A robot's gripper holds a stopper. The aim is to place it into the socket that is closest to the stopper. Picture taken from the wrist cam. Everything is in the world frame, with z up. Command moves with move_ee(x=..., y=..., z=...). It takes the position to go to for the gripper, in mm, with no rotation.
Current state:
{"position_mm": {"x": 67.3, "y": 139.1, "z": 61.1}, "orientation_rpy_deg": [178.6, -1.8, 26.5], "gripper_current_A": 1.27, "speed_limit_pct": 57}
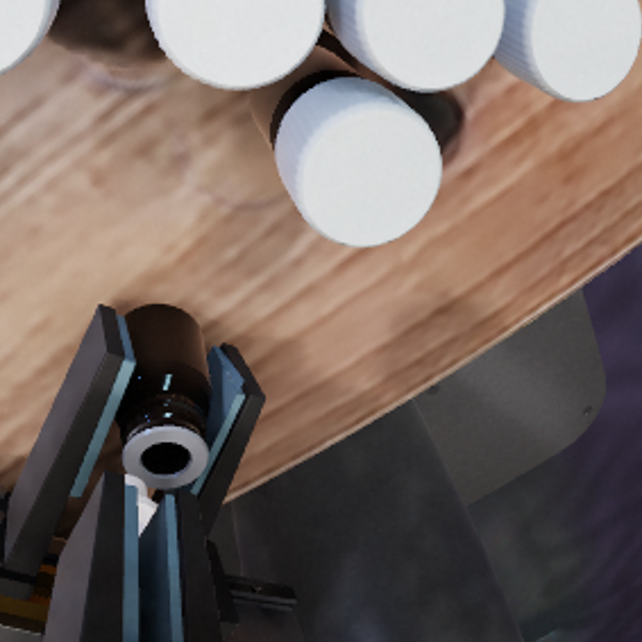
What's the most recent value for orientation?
[178.6, -1.8, 26.5]

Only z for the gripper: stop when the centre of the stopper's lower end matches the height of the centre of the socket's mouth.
move_ee(x=67.3, y=139.1, z=58.5)

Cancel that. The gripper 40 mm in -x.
move_ee(x=27.3, y=139.1, z=61.1)
